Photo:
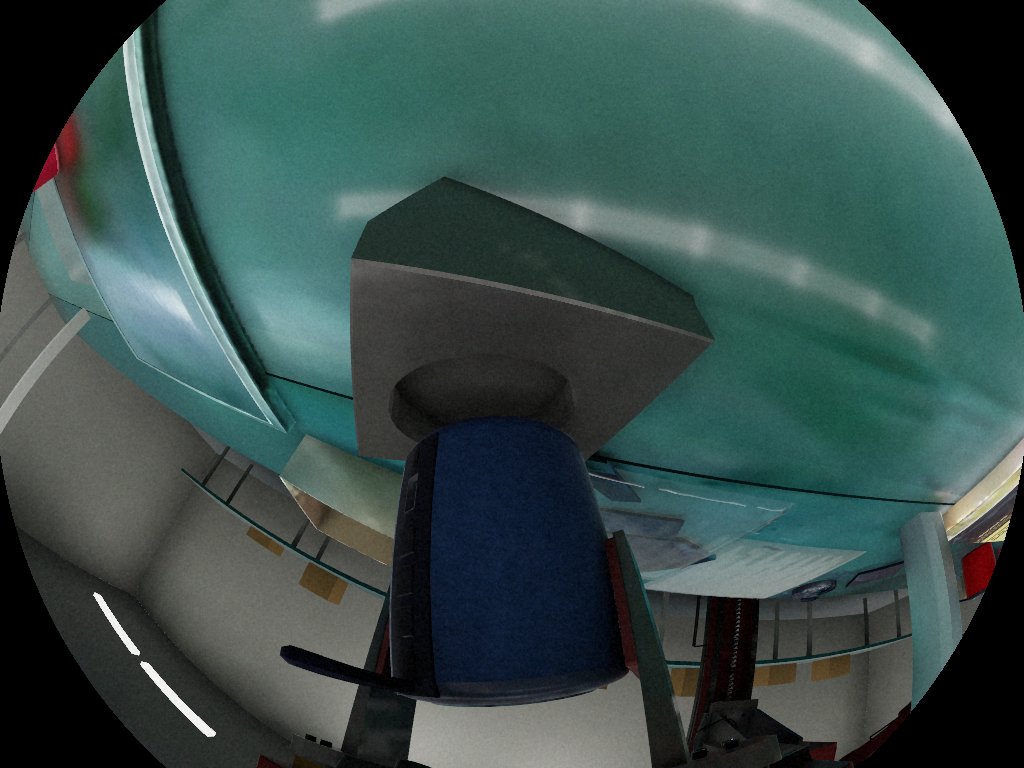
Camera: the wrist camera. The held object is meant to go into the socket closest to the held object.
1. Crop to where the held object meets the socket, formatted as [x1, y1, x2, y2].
[240, 200, 760, 720]
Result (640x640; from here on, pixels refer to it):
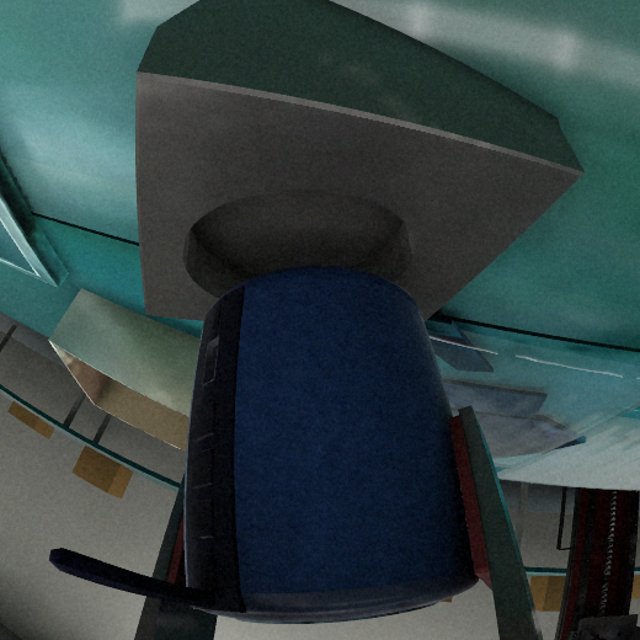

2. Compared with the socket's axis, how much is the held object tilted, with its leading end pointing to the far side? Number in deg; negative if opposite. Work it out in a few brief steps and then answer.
If it were straight, the held object would be seen about 69° from end-on
It's seen about 57° from end-on
Its back end leans 69 - 57 = 12° to the near side, so its leading end points to the far side
Final answer: +12

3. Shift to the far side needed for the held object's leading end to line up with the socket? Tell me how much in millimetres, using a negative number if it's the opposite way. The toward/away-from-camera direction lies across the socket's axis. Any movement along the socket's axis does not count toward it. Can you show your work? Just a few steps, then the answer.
Leading end at (313, 337), socket at (298, 264)
Gap along the axis ≈ 19.7 mm
Pushed straight in, it lands at (309, 285)
Its miss has a component of 21.9 px to the far side
Scale that way ≈ 1.42 px/mm
Offset = 21.9 / 1.42 = 15.4 mm
Final answer: -15.4

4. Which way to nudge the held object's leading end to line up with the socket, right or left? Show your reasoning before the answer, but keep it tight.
Leading end at (313, 337), socket at (298, 264)
Gap along the axis ≈ 19.7 mm
Pushed straight in, it lands at (309, 285)
Its miss has a component of 9.8 px right
Scale that way ≈ 2.91 px/mm
Offset = 9.8 / 2.91 = 3.4 mm
Final answer: left
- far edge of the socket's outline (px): (302, 312)
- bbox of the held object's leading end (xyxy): [202, 263, 420, 386]
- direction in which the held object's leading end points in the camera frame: [-0.09, -0.67, 0.74]
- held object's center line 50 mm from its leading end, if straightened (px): (324, 486)
